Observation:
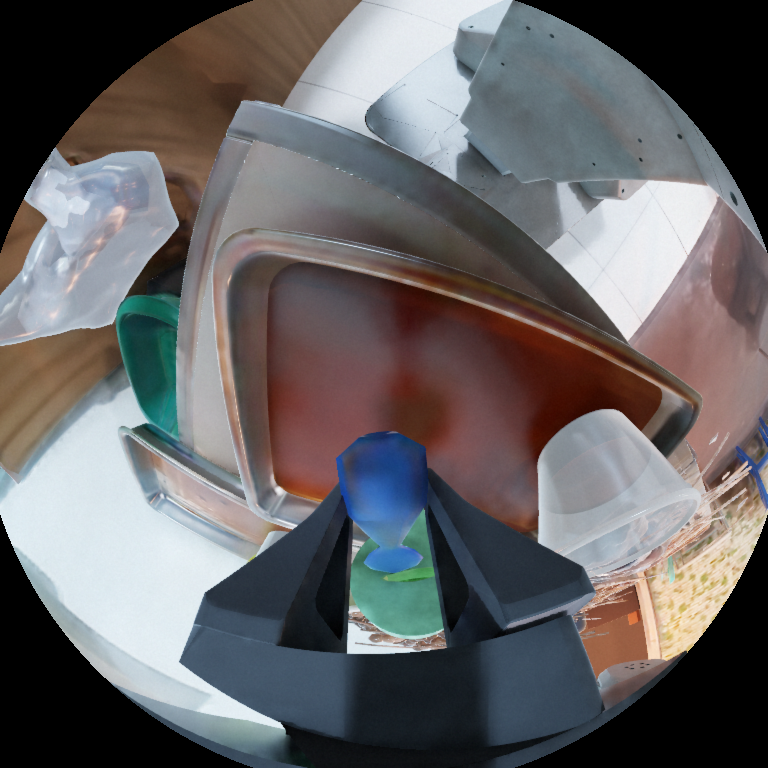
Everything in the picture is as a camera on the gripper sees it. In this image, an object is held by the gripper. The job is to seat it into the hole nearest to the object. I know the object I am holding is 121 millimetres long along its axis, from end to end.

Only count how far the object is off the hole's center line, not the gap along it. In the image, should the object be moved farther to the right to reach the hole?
Yes
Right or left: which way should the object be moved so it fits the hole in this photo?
right
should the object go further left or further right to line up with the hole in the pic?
further right
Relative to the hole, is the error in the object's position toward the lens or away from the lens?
Away from the lens
